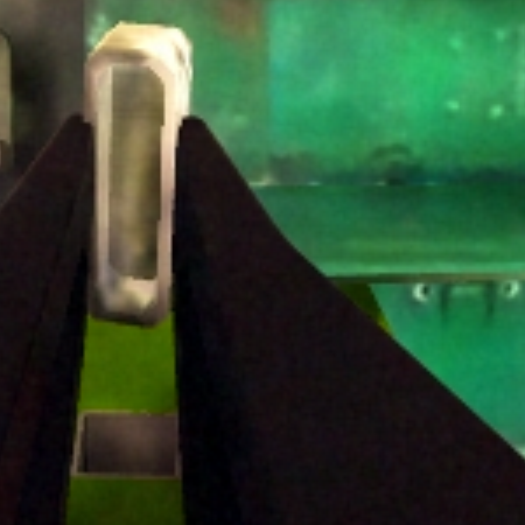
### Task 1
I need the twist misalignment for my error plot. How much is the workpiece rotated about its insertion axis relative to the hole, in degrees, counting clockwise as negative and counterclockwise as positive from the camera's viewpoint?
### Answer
-11°
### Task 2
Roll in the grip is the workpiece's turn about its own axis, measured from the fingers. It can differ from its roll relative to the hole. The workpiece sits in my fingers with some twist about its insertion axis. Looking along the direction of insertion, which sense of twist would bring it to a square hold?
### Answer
Counterclockwise
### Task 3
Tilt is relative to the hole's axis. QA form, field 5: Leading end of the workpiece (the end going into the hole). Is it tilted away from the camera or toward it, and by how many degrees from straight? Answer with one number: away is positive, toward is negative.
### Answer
9°
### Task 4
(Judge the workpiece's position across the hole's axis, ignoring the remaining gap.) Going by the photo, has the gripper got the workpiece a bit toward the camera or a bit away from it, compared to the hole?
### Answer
A bit away from the camera, 4.2 mm.
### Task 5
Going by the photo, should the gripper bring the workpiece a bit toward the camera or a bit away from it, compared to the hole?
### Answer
A bit toward the camera, 4.2 mm.
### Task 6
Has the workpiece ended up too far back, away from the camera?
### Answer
Yes
